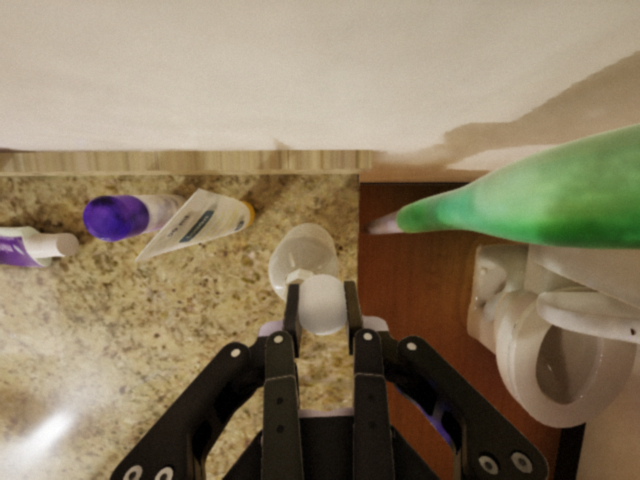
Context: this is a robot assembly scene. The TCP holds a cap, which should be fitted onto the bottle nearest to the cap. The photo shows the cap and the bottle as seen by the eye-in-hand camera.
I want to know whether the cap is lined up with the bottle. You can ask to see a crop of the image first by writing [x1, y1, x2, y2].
[260, 210, 410, 360]
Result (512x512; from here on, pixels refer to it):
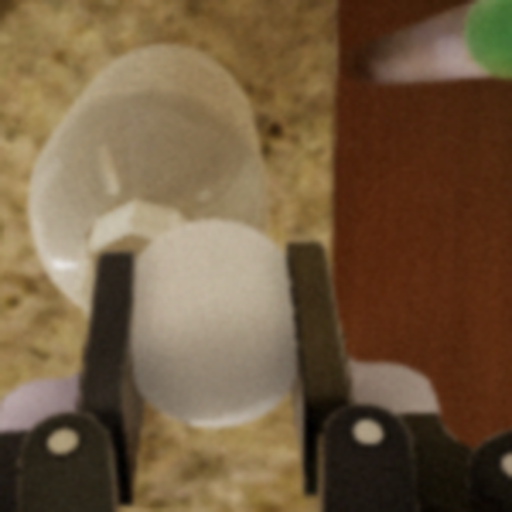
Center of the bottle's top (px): [135, 286]
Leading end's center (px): [212, 285]
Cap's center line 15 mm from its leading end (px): [213, 342]
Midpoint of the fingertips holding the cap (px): [213, 289]
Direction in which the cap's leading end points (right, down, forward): [-0.01, -0.45, 0.89]
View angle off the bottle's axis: 21 deg
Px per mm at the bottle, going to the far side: 5.2
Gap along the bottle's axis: 6.4 mm
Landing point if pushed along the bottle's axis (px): [211, 273]
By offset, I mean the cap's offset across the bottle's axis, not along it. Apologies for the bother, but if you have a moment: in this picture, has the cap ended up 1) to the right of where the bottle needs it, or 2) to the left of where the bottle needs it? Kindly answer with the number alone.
1
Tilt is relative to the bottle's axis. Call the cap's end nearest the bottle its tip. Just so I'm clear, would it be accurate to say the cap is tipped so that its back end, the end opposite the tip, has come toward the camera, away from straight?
No
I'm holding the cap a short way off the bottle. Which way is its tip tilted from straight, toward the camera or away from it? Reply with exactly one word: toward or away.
toward
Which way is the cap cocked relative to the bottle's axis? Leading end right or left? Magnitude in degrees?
Left, 2 deg
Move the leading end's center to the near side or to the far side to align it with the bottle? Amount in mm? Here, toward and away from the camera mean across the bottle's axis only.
Far side, 3.6 mm
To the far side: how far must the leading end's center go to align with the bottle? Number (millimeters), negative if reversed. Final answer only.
3.6
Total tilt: 17 deg
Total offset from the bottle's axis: 14.3 mm
